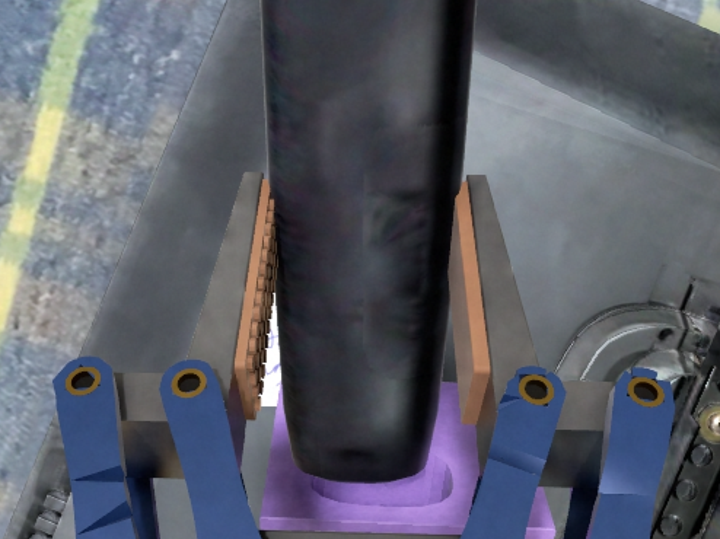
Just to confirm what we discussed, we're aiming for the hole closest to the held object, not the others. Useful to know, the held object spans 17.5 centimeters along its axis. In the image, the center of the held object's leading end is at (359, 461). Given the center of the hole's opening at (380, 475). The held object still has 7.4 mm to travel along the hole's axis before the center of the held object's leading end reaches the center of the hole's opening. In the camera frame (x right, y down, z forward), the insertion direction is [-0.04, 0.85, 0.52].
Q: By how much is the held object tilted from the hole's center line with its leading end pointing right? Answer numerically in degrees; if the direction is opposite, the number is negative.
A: 2
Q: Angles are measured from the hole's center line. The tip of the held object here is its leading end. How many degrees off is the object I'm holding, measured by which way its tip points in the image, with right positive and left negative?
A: 2°
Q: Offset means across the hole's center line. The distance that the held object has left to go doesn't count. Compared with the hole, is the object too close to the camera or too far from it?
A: Too close
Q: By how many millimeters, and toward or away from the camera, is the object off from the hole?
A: 2 mm toward the camera.
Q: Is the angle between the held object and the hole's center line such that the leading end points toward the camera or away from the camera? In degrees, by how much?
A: 5 degrees away
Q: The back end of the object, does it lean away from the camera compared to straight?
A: No
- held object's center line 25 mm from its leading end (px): (360, 404)
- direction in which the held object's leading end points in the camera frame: [0.00, 0.81, 0.58]
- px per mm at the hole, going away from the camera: 2.3
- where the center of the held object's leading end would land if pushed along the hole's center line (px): (358, 478)
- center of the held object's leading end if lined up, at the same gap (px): (382, 458)
